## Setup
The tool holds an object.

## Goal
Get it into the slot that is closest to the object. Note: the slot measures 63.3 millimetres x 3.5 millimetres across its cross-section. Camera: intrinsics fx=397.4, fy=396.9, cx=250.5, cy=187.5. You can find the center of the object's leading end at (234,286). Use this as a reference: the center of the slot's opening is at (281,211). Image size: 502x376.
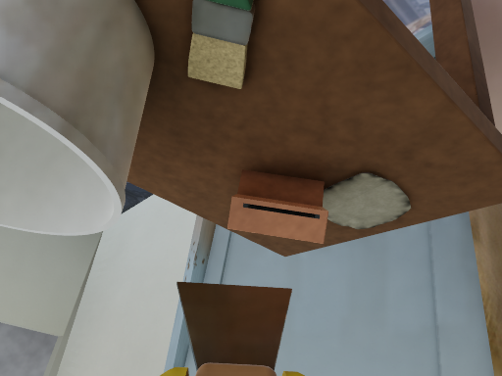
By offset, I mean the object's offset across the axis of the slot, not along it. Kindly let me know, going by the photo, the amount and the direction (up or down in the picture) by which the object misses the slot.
Down, 27.1 mm
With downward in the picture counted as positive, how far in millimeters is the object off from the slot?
+27.1 mm
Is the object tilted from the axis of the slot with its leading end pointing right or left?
left
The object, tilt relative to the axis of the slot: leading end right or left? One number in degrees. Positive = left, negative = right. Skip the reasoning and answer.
+6
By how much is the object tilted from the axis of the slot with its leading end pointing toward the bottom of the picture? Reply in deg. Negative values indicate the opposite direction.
-1
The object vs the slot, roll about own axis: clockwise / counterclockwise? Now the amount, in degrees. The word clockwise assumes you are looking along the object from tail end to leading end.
counterclockwise, 4°
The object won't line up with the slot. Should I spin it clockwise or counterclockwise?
Spin it 4° clockwise.
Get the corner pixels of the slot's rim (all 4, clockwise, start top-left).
(247,204), (315,214), (314,218), (247,207)
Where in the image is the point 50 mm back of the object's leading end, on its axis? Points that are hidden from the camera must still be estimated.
(234,321)
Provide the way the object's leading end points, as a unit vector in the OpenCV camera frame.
[-0.04, -0.04, 1.00]
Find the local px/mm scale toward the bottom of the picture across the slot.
1.1
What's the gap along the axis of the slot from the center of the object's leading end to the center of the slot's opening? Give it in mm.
Hard to tell when looking along the axis: probably 136 to 174 mm. A look from the side would settle it.
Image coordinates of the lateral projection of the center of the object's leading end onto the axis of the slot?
(285,236)
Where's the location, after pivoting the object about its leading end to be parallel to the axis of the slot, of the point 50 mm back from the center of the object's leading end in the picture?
(222,320)
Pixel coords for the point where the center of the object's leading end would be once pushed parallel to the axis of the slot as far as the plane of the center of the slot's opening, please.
(252,239)
